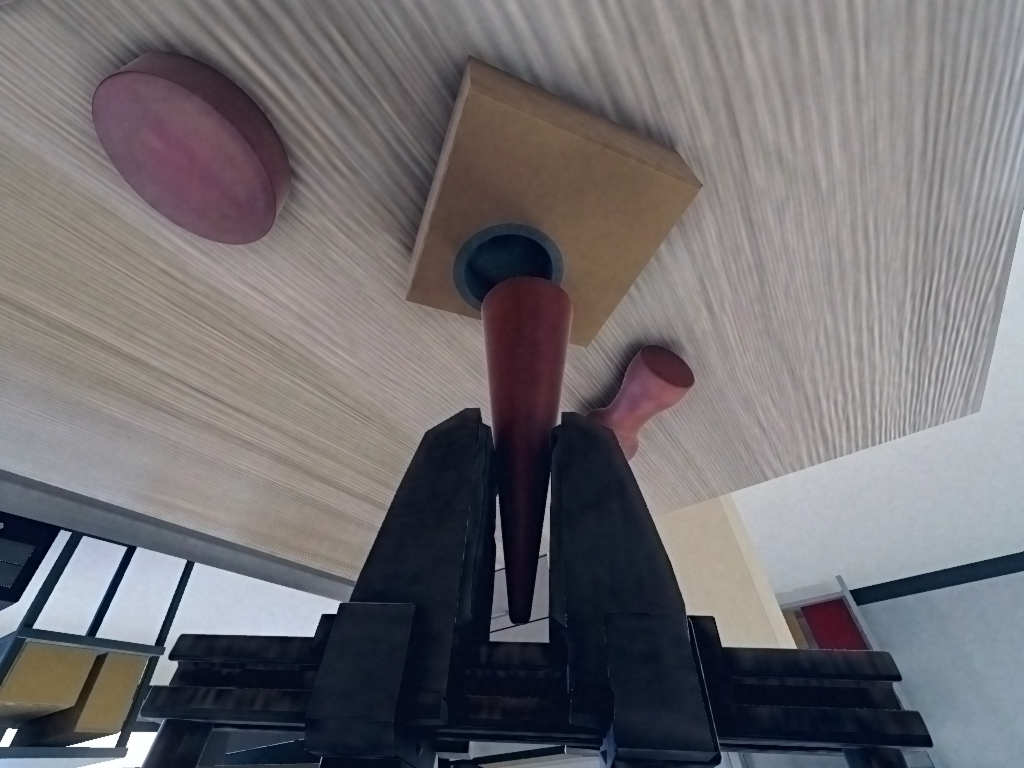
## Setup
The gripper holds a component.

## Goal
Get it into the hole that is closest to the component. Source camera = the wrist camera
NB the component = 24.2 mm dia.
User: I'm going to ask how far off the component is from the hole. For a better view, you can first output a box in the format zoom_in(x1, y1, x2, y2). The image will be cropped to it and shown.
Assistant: zoom_in(270, 80, 800, 610)
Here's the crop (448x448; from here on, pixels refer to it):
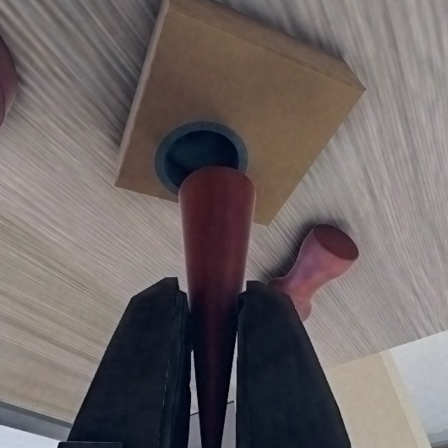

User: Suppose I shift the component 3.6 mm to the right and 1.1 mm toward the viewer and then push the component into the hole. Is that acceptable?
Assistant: Not yet. That move goes the wrong way. Swing the component's rear end 6 degrees to the right and 3 degrees toward the viewer, pivoting on its leading end. Move the component 3.6 mm to the left and 1.1 mm toward the viewer. Then push it straight in.
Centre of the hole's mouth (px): (201, 164)
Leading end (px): (217, 195)
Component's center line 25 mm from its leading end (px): (216, 259)
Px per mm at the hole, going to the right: 2.9
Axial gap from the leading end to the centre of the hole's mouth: 16.2 mm
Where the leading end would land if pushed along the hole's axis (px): (212, 165)
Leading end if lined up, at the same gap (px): (205, 194)
